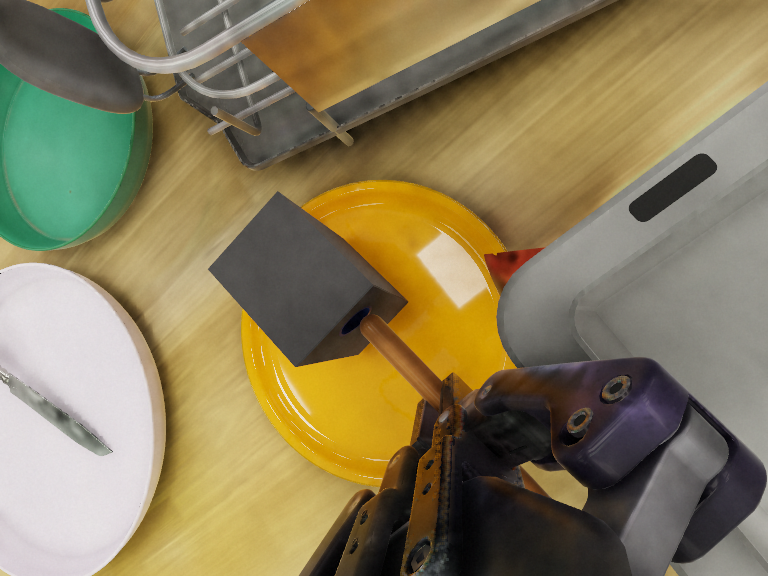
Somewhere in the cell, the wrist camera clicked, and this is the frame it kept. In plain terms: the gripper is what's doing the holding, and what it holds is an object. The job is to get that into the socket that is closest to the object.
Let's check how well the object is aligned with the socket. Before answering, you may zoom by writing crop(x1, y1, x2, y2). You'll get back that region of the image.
crop(340, 280, 470, 410)
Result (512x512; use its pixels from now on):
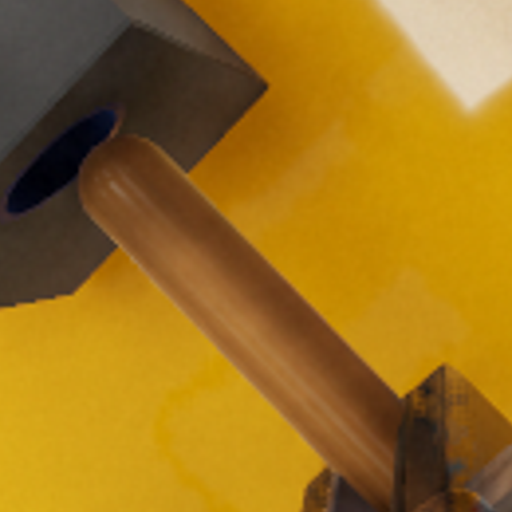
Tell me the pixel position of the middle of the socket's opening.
(62, 162)
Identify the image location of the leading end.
(93, 148)
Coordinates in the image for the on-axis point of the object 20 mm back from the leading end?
(224, 284)
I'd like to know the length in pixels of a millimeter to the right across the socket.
9.1
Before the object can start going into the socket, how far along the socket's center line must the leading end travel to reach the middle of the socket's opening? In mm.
2.4 mm
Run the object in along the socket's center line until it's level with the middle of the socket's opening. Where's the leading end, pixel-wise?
(77, 132)
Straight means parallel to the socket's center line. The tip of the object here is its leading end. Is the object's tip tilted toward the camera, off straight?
Yes.
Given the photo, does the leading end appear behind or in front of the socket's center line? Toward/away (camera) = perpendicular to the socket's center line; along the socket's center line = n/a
in front
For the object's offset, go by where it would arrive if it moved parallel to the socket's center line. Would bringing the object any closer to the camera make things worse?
Yes
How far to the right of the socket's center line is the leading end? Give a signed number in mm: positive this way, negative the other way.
+3.4
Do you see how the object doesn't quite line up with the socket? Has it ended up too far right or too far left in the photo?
It's ended up too far right.
